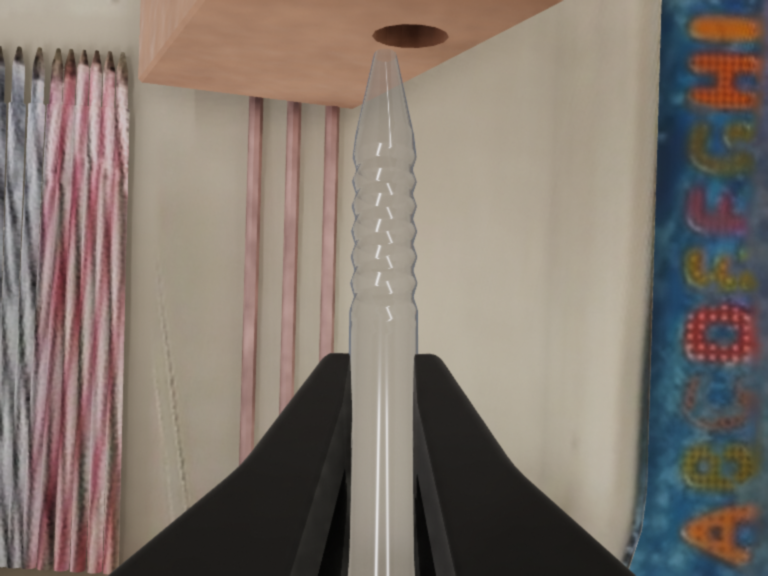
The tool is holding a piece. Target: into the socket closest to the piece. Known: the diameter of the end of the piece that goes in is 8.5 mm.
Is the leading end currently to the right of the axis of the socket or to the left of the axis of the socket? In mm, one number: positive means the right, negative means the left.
-3.9
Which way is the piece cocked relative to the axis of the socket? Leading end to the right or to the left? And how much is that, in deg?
1° left
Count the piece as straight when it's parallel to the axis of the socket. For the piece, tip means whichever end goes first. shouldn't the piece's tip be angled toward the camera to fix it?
yes
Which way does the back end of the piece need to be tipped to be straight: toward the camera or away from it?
The back end needs to be tipped away from the camera.
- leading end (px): [385, 55]
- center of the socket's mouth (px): [410, 36]
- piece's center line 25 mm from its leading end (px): [384, 200]
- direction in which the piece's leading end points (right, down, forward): [0.00, -0.94, 0.34]
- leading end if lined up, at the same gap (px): [410, 52]
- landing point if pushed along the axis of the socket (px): [385, 39]
